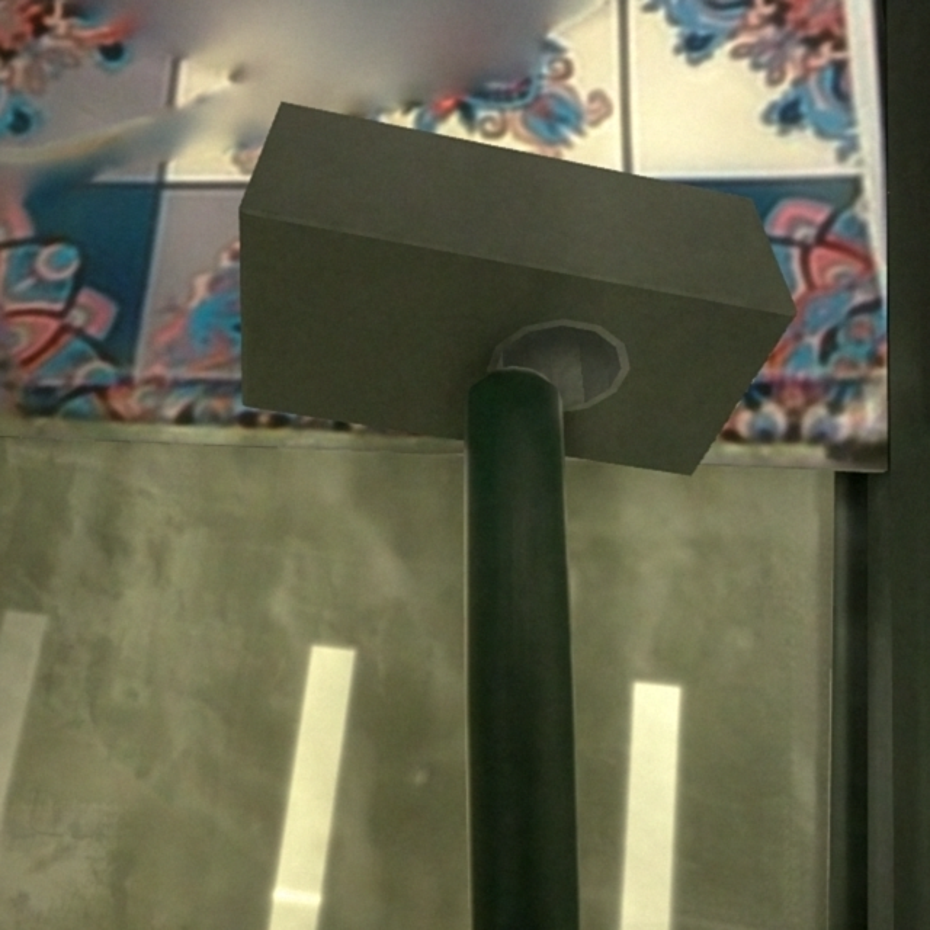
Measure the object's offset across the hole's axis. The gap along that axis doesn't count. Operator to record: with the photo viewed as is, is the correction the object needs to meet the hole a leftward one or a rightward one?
Rightward
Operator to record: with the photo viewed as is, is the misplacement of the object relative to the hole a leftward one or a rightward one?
Leftward
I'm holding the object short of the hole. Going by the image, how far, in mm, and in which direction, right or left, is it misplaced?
6.5 mm, left
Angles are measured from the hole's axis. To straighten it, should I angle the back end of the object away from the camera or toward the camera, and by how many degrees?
Toward the camera, 8 degrees
